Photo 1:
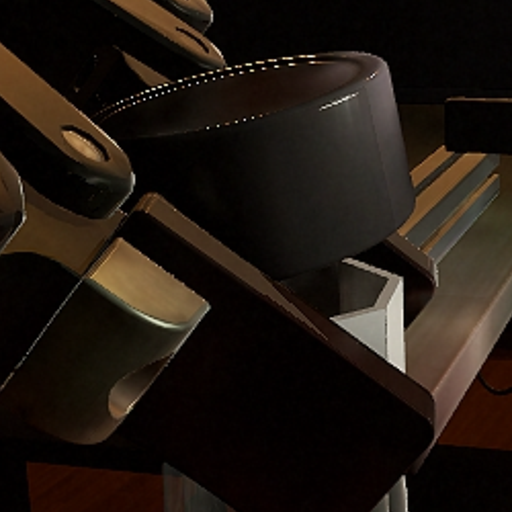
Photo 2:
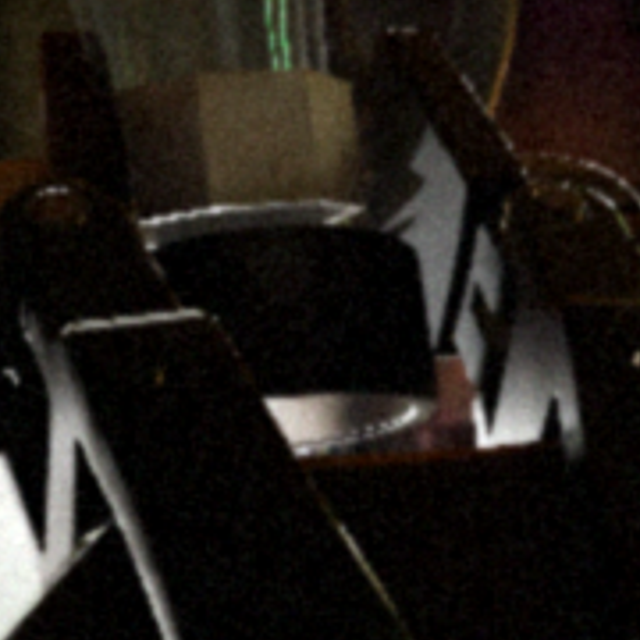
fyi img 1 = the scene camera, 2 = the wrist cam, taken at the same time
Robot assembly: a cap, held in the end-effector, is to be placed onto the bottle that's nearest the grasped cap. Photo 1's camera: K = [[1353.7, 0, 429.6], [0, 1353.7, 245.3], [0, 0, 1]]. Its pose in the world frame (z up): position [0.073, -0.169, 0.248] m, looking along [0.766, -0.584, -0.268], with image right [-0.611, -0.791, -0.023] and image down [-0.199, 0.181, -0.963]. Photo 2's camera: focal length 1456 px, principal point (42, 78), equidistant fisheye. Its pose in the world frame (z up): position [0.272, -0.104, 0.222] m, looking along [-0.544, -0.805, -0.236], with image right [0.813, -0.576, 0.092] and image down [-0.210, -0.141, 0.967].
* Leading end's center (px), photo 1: (265, 237)
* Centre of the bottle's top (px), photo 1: (270, 289)
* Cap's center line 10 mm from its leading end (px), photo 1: (243, 154)
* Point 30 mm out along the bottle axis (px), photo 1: (254, 22)
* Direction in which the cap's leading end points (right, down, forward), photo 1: [0.20, 0.93, 0.31]
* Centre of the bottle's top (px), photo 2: (227, 226)
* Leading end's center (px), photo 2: (257, 272)
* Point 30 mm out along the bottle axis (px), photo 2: (256, 503)
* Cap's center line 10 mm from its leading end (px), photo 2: (265, 363)
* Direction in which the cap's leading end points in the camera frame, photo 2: [-0.04, -0.91, 0.41]
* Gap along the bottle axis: 5 mm
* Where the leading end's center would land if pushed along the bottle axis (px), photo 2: (251, 223)
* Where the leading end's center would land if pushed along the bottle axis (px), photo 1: (267, 283)
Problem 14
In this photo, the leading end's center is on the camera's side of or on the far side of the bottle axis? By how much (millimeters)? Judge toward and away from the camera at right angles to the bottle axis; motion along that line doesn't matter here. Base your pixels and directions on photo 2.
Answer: 0 mm
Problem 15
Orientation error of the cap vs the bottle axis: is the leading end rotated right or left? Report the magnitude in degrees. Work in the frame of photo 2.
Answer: 1° right
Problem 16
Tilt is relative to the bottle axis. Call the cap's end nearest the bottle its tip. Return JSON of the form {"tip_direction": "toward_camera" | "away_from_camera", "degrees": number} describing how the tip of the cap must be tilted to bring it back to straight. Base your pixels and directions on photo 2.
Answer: {"tip_direction": "toward_camera", "degrees": 11}
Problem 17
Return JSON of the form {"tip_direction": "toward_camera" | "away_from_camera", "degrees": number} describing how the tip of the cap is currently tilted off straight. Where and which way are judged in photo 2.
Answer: {"tip_direction": "away_from_camera", "degrees": 11}
